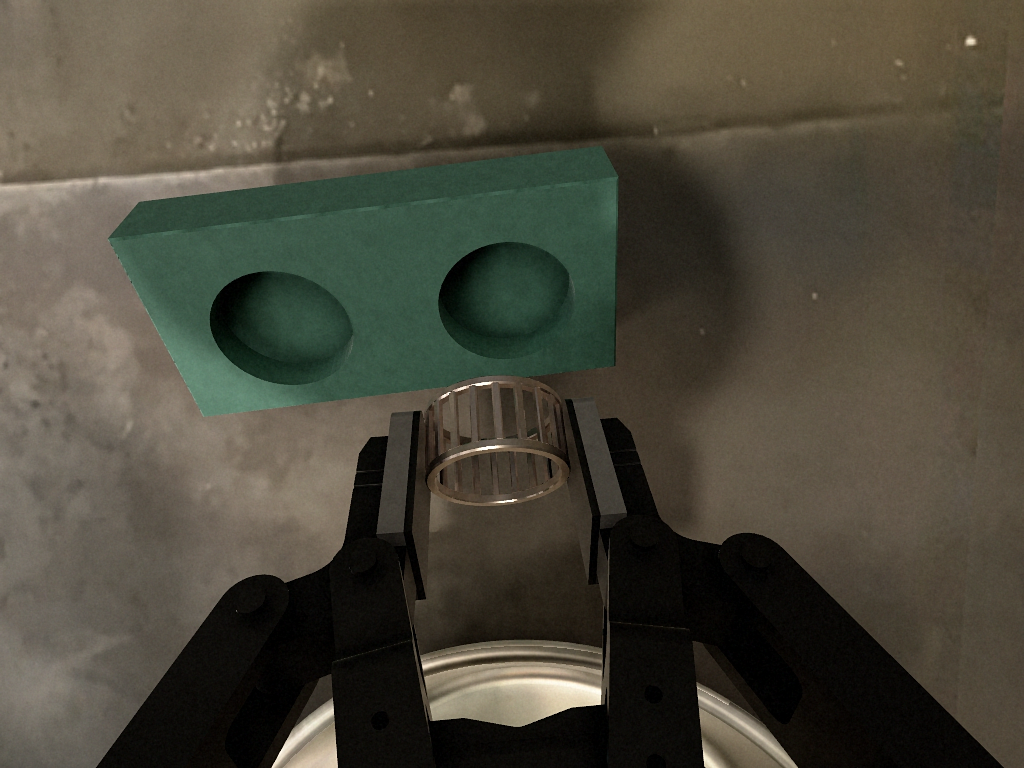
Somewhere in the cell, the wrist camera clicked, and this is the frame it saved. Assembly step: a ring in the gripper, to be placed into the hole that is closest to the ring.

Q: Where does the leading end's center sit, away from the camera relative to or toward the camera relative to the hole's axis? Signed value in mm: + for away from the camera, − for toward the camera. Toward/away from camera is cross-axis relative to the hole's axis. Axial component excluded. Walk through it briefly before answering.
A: Leading end at (493, 411), hole at (507, 304)
Gap along the axis ≈ 36.0 mm
Pushed straight in, it lands at (485, 327)
Its miss has a component of 20.3 px away from the camera
Scale that way ≈ 2.96 px/mm
Offset = 20.3 / 2.96 = 6.9 mm
So: 6.9

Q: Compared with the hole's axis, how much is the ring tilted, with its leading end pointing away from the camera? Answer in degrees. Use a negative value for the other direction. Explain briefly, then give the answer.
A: If it were straight, the ring would be seen about 42° from end-on
It's seen about 61° from end-on
Its back end leans 61 - 42 = 19° away from the camera, so its leading end points toward the camera
So: -19
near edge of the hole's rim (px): (500, 242)
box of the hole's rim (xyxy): [438, 242, 575, 359]
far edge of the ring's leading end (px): (498, 441)
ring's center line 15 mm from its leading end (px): (497, 467)
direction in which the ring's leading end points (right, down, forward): [-0.08, -0.85, 0.52]
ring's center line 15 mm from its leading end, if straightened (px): (497, 455)
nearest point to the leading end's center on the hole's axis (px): (519, 386)
